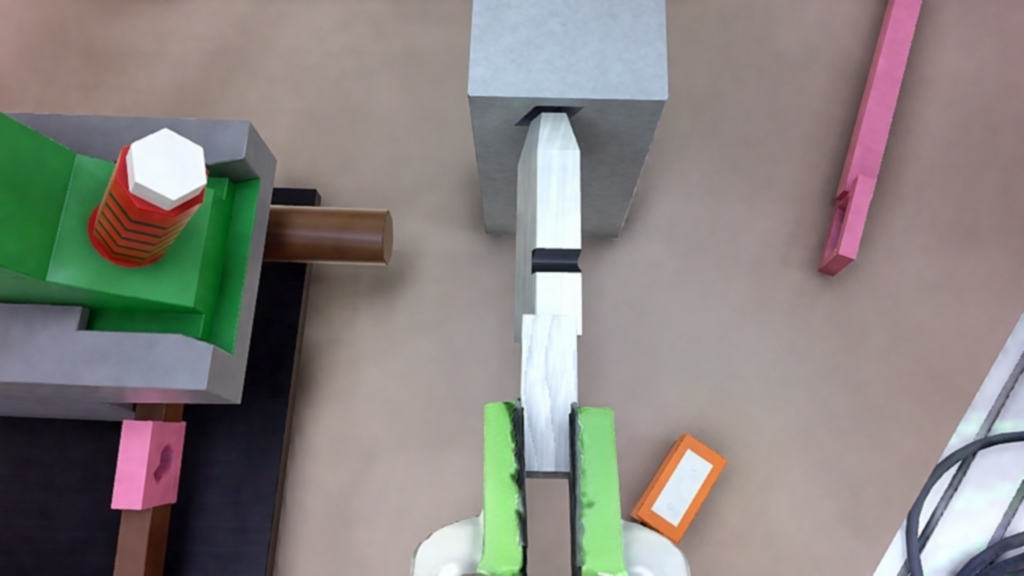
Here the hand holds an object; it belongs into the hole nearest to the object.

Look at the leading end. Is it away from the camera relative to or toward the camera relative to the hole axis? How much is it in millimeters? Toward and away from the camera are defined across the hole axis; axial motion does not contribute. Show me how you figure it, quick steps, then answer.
Leading end at (548, 116), hole at (548, 116)
Gap along the axis ≈ 0.9 mm
Pushed straight in, it lands at (548, 113)
Its miss has a component of 3.0 px toward the camera
Scale that way ≈ 2.02 px/mm
Offset = 3.0 / 2.02 = 1.5 mm
Answer: Toward, 1.5 mm
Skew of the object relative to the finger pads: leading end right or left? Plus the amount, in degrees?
0°
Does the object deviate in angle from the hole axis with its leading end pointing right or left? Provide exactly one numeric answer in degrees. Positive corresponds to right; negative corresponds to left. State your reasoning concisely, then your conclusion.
Leading end at (548, 116)
50 mm back along its center line: (547, 302)
If it were straight, that would be at (544, 306)
The difference has a component of 3.1 px right
At about 4.3 px/mm, that's 3.1 / 4.3 = 0.7 mm
Its tail end leans asin(0.7 / 50) = 1° that way, so its leading end points left
Answer: -1
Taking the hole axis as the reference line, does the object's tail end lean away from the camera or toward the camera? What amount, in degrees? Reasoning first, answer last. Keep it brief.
Leading end at (548, 116)
50 mm back along its center line: (547, 302)
If it were straight, that would be at (544, 306)
The difference has a component of 3.2 px toward the camera
At about 1.16 px/mm, that's 3.2 / 1.16 = 2.8 mm
Its tail end leans asin(2.8 / 50) = 3° that way, so its leading end points away from the camera
Answer: Toward, 3°
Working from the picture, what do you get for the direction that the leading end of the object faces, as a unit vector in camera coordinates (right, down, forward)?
[0.02, -0.94, 0.34]
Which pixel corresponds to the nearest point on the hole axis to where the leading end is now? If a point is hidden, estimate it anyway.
(548, 119)
